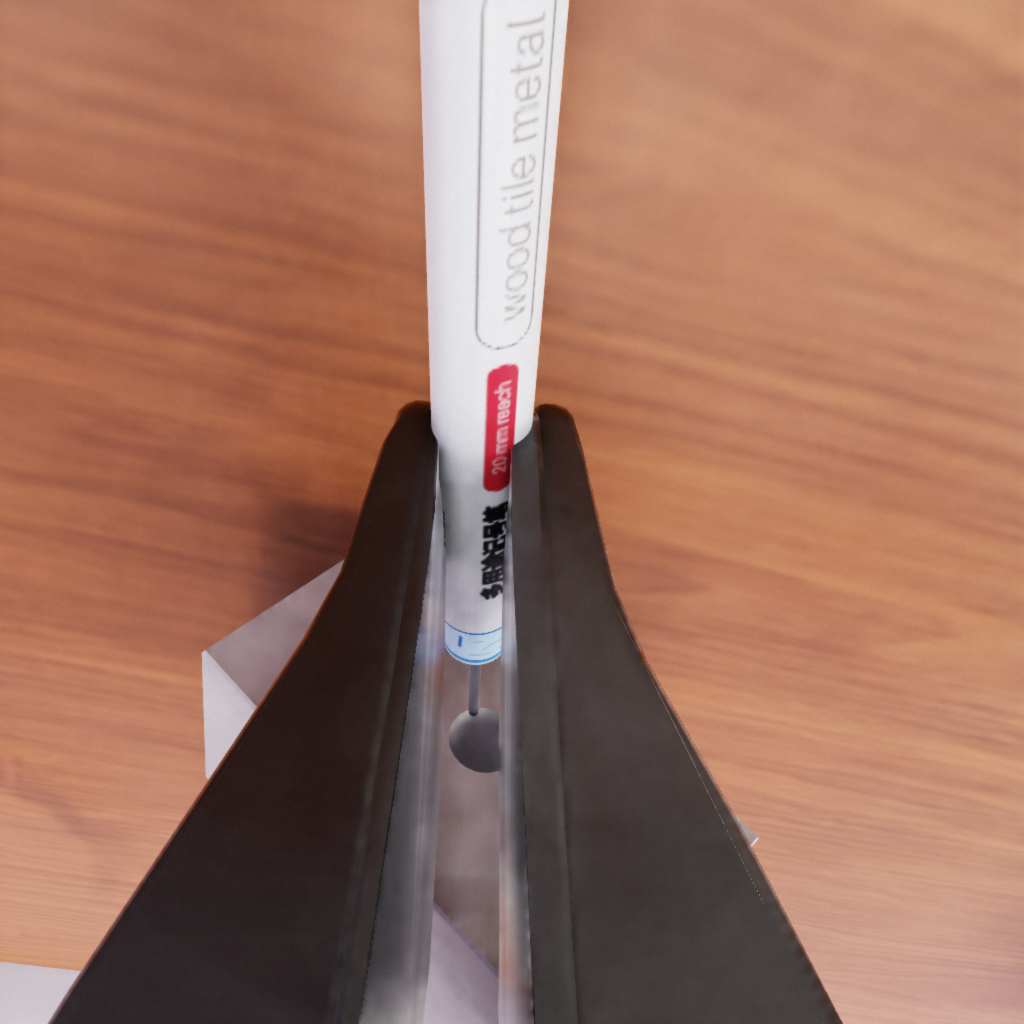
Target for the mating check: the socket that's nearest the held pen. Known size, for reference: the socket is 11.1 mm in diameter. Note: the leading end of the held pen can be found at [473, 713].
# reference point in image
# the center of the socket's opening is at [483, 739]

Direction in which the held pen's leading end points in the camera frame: [-0.04, 0.61, 0.79]
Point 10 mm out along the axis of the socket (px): [495, 710]
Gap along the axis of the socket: 2.7 mm
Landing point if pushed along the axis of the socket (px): [470, 721]

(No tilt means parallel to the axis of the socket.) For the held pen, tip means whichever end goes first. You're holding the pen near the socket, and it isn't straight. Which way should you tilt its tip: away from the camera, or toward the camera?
toward

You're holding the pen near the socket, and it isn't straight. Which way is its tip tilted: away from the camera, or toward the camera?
away

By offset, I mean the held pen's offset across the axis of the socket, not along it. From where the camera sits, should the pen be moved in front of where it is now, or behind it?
in front

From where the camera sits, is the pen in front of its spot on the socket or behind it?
behind

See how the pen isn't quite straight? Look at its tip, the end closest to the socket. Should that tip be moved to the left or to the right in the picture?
Left

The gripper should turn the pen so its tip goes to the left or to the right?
So the tip goes to the left.
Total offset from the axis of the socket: 3.6 mm
